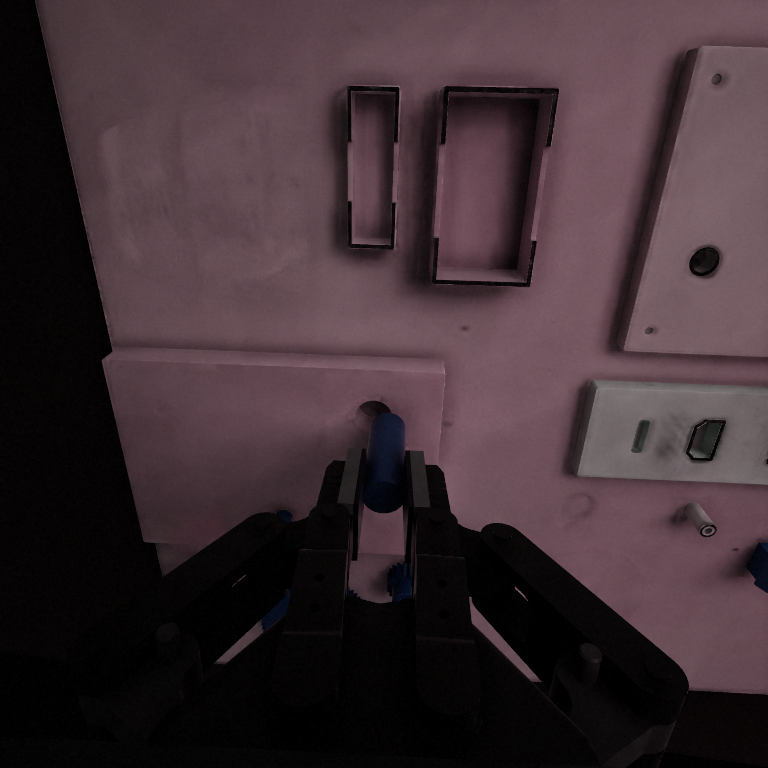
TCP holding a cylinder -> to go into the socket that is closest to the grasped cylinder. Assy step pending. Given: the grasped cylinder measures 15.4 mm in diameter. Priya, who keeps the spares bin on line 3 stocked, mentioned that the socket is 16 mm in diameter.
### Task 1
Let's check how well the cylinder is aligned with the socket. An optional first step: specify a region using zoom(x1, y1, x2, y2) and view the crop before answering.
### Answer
zoom(310, 380, 460, 530)
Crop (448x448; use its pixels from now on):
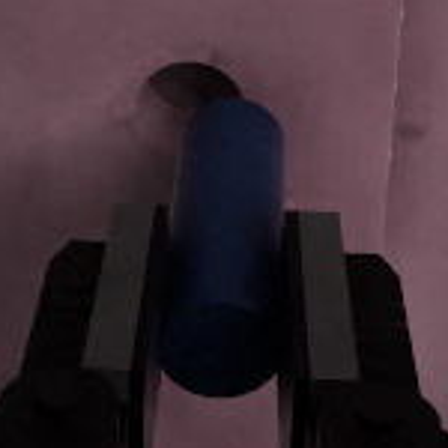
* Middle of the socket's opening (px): (190, 111)
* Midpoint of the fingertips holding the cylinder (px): (222, 301)
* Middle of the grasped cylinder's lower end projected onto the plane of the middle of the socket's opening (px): (234, 123)

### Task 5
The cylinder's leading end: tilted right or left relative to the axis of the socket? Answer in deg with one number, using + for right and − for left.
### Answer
-0.1

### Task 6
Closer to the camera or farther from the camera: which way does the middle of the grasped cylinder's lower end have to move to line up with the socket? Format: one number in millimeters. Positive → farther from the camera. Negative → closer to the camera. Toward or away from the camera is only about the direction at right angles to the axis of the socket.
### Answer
-1
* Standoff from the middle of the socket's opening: 5 mm

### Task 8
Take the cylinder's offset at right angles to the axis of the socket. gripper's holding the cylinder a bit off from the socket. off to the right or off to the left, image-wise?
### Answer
to the right

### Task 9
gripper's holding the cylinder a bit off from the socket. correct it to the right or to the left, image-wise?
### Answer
to the left
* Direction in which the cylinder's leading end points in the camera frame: [0.04, -0.43, 0.90]
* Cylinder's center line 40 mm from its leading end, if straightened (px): (221, 307)
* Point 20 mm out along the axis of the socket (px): (181, 182)
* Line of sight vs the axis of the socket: 29.7 degrees
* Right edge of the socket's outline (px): (244, 116)
